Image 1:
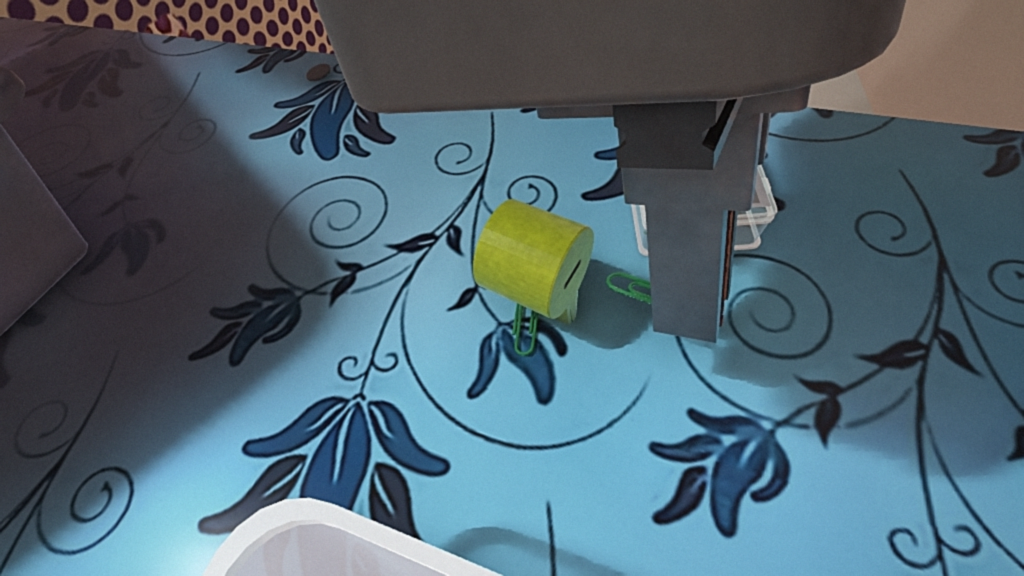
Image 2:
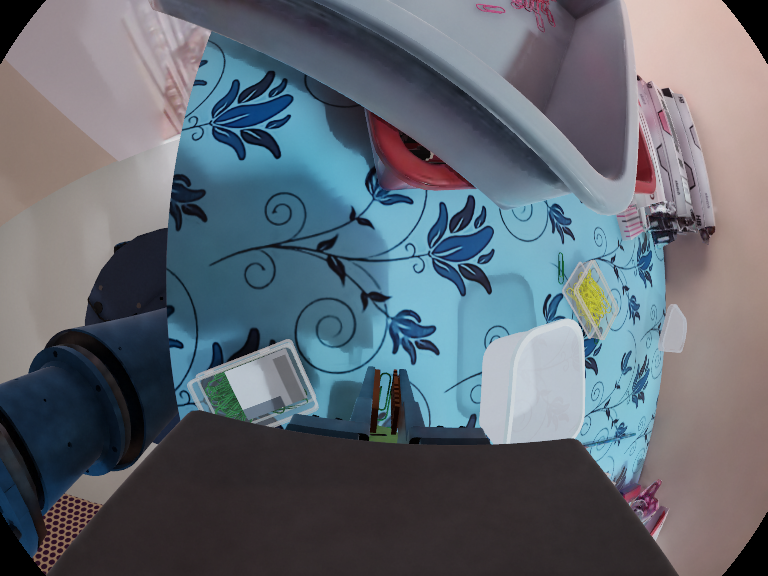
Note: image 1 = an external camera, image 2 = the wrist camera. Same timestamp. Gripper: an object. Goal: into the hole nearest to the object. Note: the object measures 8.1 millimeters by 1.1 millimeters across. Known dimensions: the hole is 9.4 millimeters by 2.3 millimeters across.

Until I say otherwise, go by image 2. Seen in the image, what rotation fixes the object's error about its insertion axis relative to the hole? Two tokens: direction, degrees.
anticlockwise 18
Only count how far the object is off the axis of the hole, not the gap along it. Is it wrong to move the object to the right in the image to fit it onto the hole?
No
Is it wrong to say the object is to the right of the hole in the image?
Yes
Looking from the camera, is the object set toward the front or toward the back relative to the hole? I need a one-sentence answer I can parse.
It is set toward the front.
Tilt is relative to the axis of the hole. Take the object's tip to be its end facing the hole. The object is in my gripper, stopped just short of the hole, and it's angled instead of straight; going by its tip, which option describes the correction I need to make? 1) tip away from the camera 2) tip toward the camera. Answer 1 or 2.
2
